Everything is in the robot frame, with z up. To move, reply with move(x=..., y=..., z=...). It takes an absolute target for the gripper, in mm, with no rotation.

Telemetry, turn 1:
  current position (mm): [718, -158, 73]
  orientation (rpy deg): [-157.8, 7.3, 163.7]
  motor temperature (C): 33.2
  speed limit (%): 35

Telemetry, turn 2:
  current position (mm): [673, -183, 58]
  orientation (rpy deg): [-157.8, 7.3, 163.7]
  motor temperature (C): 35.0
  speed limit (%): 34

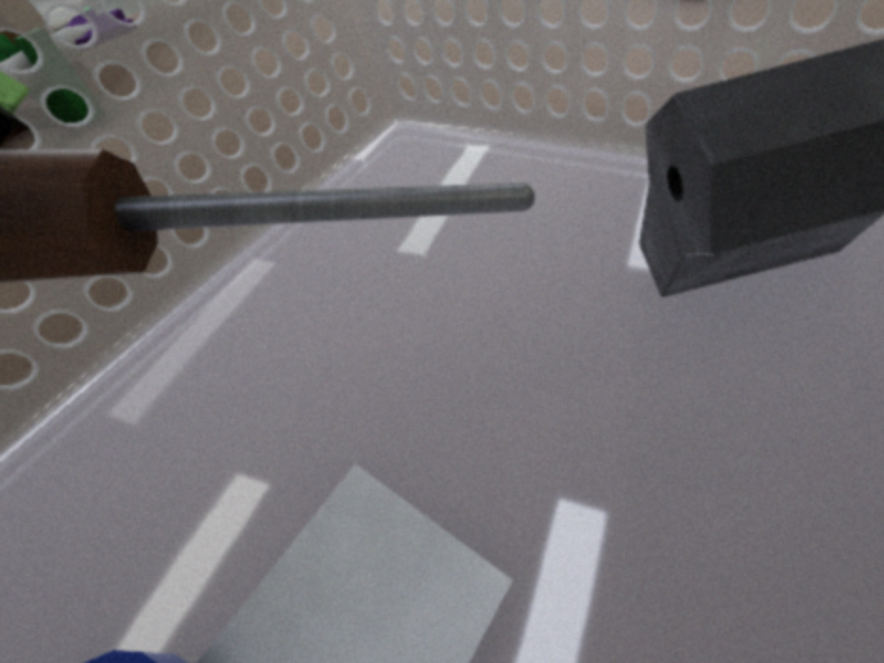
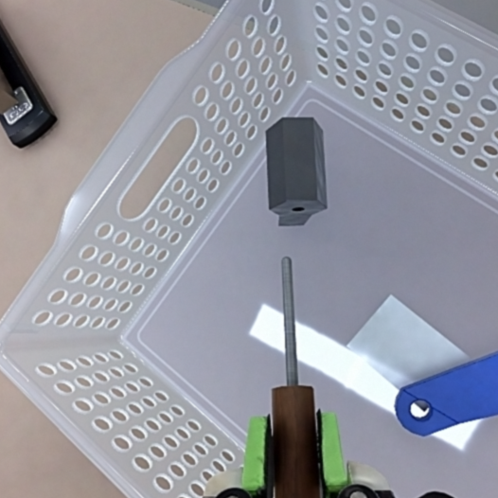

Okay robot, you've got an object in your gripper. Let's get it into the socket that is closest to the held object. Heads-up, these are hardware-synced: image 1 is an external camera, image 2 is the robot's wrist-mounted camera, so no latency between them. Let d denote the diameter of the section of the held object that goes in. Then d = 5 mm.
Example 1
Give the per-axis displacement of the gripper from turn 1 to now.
[-45, -25, -15]
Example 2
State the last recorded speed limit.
34%
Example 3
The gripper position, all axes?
[673, -183, 58]
